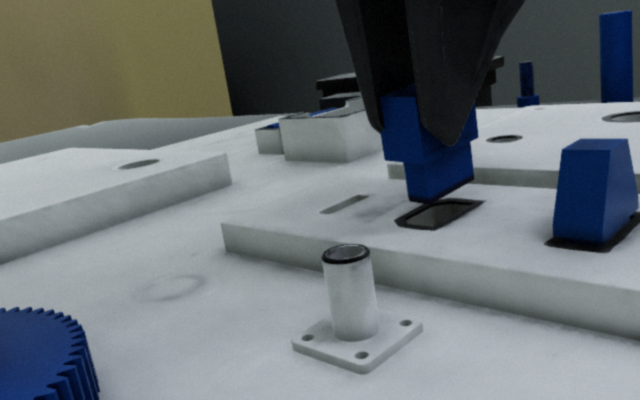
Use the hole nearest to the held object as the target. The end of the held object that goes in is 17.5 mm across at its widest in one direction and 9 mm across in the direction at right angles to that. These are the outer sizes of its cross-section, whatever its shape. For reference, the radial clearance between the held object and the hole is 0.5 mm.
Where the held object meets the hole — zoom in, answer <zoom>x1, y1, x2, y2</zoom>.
<zoom>350, 110, 500, 260</zoom>
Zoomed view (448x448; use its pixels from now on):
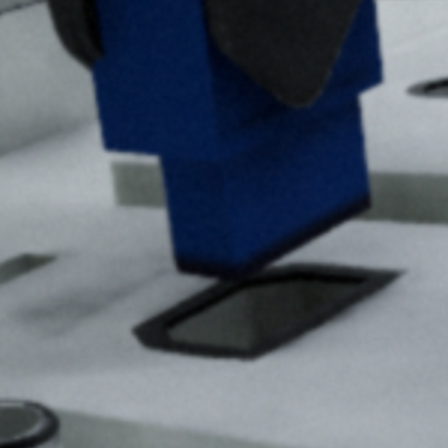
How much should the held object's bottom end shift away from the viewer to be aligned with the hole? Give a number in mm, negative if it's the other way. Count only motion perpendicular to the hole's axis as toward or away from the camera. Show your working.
Bottom at (261, 237), hole at (257, 306)
Gap along the axis ≈ 5.2 mm
Pushed straight in, it lands at (267, 299)
Its miss has a component of 6.3 px away from the viewer
Scale that way ≈ 3.7 px/mm
Offset = 6.3 / 3.7 = 1.7 mm
Final answer: -1.7
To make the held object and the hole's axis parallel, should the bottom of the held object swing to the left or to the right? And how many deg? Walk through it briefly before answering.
Bottom at (261, 237)
10 mm back along its center line: (245, 117)
If it were straight, that would be at (248, 114)
The difference has a component of 3.3 px to the left
At about 13.03 px/mm, that's 3.3 / 13.03 = 0.3 mm
Its back end leans asin(0.3 / 10) = 2° that way, so its bottom points to the right
Final answer: 2 degrees left
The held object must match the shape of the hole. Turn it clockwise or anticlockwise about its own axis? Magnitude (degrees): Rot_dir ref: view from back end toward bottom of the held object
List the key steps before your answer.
Across its bottom, its midline runs from (216, 231) to (307, 243)
Matched to the hole, that would run from (213, 232) to (310, 241)
So it's rolled about 5° clockwise
Final answer: 5 degrees anticlockwise
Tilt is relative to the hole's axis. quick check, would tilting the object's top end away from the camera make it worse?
no
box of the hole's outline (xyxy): [164, 272, 364, 349]
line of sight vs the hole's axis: 73 degrees
